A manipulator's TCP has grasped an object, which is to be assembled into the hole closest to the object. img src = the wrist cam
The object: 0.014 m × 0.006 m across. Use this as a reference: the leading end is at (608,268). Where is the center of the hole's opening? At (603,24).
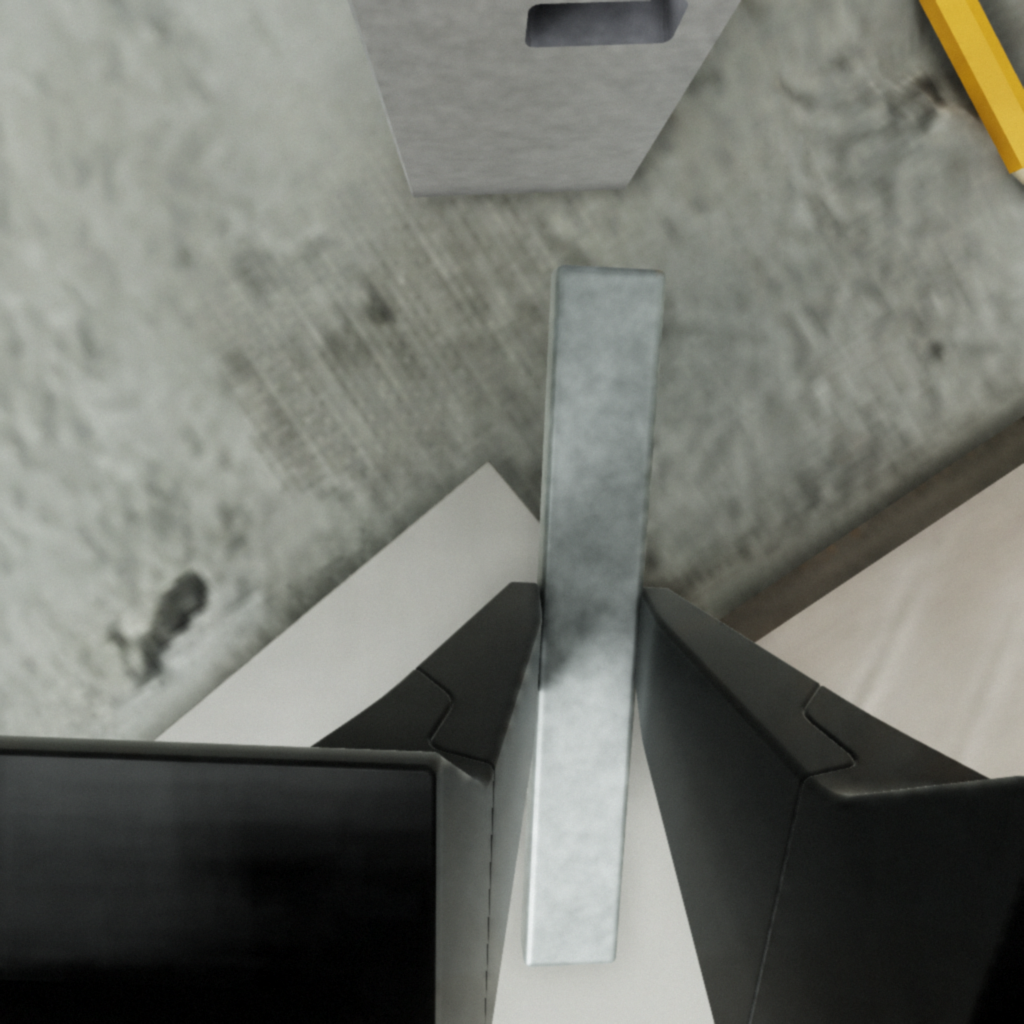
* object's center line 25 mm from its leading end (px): (596,463)
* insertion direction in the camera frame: [-0.05, -0.99, -0.12]
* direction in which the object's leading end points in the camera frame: [0.04, -0.98, -0.19]
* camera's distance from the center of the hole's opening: 11.2 cm
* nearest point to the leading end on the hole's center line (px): (610,265)
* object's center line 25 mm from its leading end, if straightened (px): (614,465)
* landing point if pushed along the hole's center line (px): (601,33)
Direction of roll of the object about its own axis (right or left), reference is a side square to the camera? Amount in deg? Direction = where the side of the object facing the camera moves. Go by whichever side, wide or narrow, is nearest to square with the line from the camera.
right, 13 degrees
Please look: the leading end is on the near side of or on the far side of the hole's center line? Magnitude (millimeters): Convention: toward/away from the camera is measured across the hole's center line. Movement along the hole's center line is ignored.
far side, 2.2 mm
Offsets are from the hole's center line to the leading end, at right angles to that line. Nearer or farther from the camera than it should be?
farther
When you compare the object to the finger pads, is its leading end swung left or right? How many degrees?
0 degrees
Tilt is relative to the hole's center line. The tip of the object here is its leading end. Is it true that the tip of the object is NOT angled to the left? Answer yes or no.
yes
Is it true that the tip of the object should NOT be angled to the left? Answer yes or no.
no
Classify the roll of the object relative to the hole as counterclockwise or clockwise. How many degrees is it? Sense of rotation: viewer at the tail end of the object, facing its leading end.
clockwise, 4 degrees
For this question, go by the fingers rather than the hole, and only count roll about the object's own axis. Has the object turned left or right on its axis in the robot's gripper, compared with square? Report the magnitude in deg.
right, 6 degrees
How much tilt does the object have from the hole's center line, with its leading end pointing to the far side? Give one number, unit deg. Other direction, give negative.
-4
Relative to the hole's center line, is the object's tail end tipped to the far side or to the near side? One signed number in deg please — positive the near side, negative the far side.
-4
